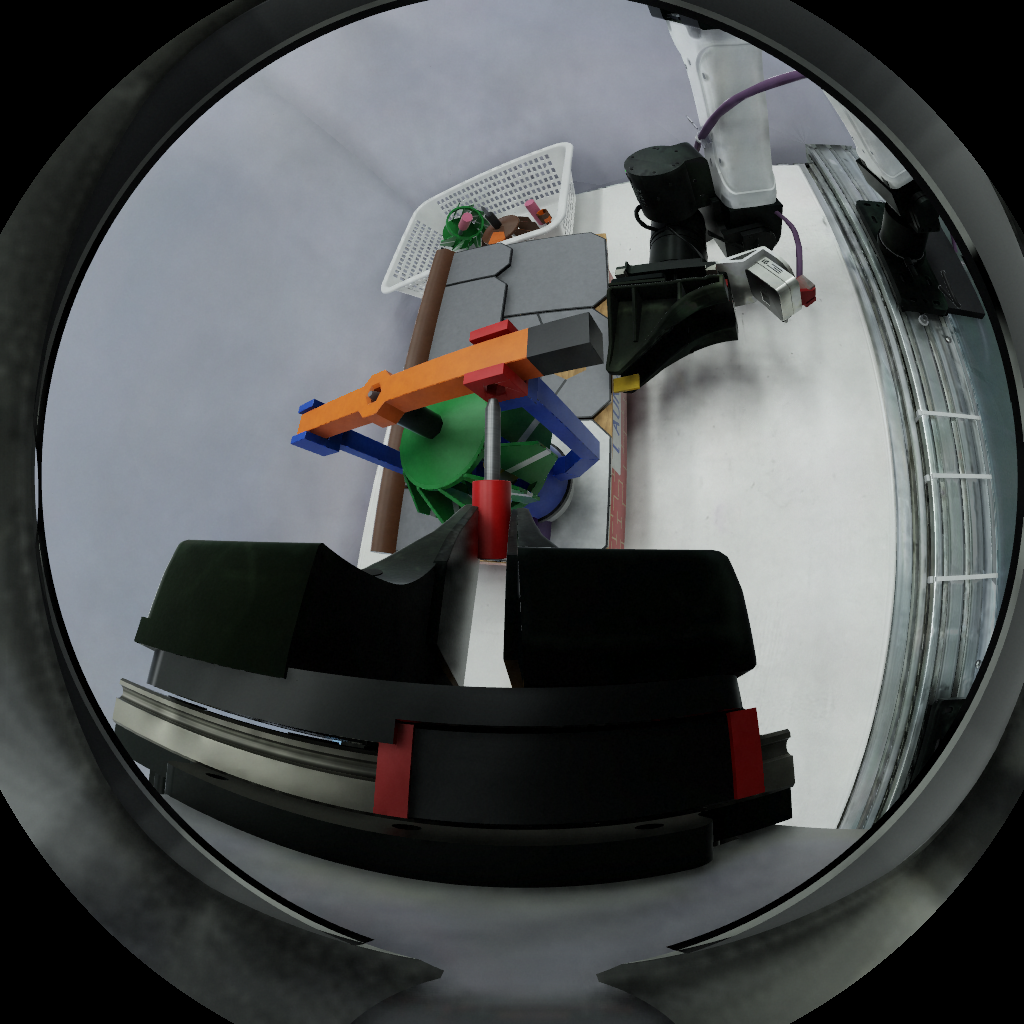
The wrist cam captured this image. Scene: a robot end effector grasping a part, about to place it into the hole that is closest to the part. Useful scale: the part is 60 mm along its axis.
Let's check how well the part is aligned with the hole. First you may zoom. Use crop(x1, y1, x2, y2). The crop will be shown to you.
crop(430, 370, 540, 480)
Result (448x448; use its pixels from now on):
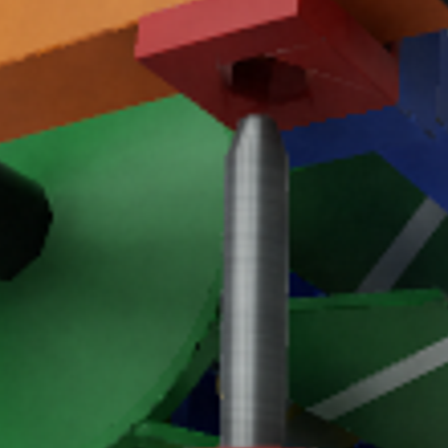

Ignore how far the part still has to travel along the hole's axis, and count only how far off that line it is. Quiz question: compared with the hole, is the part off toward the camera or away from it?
Away from it

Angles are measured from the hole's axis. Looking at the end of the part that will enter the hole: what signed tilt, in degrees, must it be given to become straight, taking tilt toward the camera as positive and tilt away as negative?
-10°

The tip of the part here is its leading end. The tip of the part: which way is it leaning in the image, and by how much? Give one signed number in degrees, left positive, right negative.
4°

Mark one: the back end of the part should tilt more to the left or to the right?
left

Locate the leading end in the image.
[257, 118]

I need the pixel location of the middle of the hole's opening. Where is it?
[265, 81]

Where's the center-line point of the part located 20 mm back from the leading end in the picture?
[254, 326]

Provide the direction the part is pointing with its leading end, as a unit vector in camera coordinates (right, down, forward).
[0.01, -1.00, 0.03]

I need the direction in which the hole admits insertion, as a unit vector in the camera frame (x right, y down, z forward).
[0.07, -0.98, 0.21]

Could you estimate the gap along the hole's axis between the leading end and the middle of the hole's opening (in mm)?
3

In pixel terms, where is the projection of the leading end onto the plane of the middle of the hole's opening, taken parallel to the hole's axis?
[260, 92]
